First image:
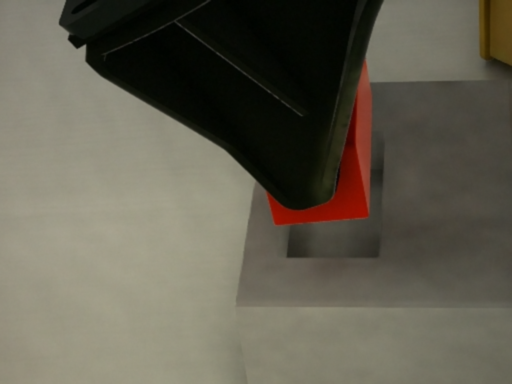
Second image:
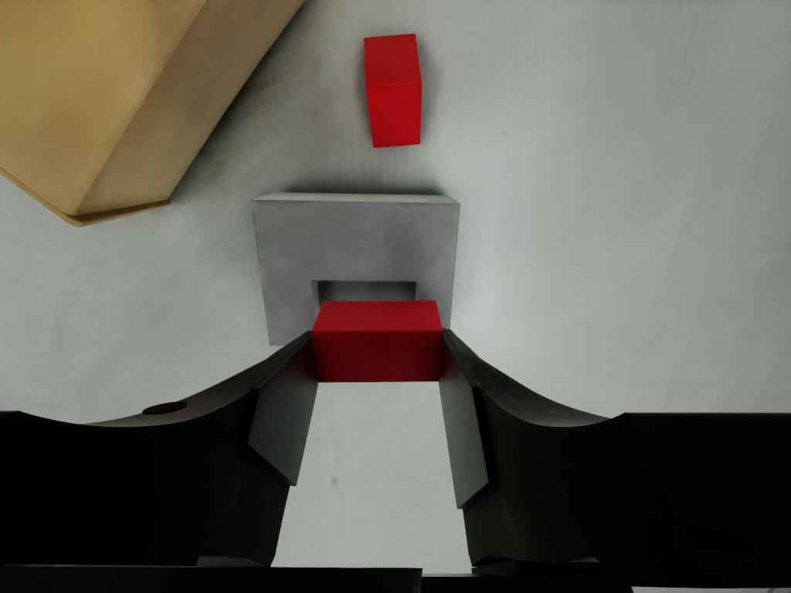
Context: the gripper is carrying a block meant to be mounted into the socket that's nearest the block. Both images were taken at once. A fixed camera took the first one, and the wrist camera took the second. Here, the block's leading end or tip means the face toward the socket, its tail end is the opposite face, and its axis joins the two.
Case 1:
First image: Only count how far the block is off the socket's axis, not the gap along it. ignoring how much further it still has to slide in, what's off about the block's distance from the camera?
it's too close

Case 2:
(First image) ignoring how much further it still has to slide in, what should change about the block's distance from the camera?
make it farther

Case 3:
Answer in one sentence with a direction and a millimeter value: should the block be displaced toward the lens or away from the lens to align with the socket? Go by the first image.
It should be displaced 8.2 mm away from the lens.

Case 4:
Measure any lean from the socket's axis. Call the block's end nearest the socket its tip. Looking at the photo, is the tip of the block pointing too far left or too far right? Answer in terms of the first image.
It's pointing too far right.

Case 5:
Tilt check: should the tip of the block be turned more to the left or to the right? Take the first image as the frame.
left

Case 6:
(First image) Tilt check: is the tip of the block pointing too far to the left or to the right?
right

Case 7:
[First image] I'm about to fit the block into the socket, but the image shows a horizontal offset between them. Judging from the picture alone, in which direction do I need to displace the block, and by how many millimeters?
Right, 1.4 mm.
